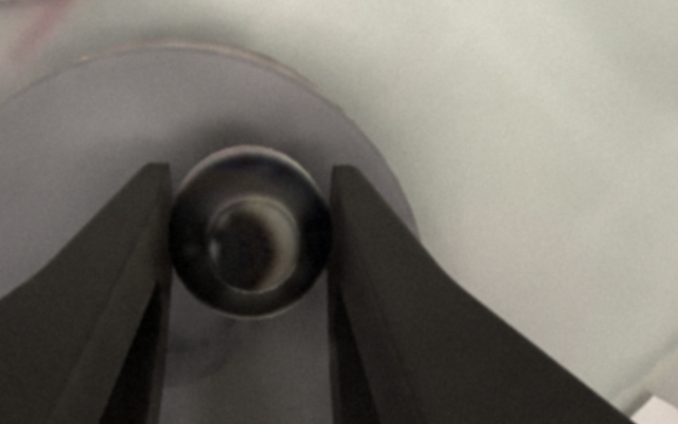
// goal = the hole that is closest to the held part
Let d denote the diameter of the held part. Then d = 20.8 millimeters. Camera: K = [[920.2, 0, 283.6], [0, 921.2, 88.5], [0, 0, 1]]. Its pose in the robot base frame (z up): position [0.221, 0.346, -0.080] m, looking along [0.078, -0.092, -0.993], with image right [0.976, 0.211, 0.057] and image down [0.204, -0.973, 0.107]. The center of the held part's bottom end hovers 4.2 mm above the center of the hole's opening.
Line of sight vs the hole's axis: 19.8°
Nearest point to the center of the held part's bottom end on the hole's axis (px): [167, 319]
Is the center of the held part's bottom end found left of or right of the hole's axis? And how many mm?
Right, 10 mm
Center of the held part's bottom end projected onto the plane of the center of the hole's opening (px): [247, 215]
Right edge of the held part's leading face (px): [325, 229]
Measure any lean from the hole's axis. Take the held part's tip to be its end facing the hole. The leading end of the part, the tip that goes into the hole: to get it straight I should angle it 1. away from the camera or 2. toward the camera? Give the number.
2
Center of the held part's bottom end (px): [248, 223]
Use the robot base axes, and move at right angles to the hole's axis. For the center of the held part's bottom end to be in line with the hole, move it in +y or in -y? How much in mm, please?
-y, 15 mm
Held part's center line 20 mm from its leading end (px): [251, 236]
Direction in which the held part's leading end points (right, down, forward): [-0.06, 0.07, 1.00]
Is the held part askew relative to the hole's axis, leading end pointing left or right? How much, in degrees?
Right, 0.9°
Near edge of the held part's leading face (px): [254, 145]
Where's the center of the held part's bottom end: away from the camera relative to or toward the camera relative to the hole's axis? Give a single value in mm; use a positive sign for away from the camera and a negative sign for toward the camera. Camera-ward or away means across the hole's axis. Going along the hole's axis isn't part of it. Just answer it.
-14
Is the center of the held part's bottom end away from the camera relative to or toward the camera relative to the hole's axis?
Toward
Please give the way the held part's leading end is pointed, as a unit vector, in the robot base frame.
[0.04, -0.17, -0.98]
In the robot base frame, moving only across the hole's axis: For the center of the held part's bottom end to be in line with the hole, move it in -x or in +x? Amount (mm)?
-x, 8 mm
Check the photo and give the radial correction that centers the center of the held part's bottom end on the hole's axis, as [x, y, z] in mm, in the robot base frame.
[-8.0, -15.2, 0.0]
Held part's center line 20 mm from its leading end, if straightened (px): [251, 267]
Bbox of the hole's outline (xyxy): [87, 229, 250, 386]
